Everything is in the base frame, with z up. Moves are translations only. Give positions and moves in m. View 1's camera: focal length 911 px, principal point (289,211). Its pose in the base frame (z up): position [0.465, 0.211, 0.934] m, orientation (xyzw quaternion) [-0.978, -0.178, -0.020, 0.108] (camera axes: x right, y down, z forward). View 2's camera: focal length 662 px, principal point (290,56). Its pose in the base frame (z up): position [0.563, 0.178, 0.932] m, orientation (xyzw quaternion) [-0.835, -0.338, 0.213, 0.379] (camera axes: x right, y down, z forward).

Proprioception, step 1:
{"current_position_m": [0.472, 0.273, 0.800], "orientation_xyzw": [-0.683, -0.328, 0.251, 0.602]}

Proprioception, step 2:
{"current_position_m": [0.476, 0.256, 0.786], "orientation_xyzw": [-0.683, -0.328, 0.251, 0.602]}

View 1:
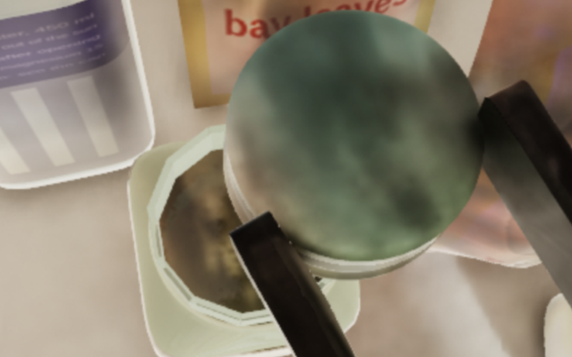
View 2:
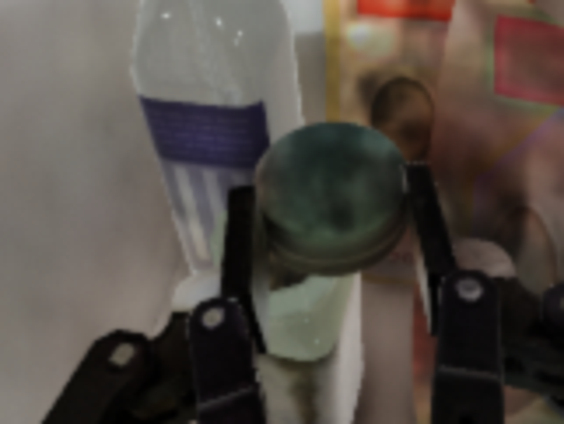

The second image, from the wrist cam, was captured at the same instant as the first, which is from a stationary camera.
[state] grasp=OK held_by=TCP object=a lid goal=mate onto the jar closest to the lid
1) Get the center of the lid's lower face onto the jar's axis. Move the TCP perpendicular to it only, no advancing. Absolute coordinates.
[0.464, 0.242, 0.786]
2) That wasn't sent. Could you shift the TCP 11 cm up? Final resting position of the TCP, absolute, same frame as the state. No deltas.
[0.476, 0.256, 0.896]
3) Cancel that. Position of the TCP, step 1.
[0.472, 0.273, 0.800]
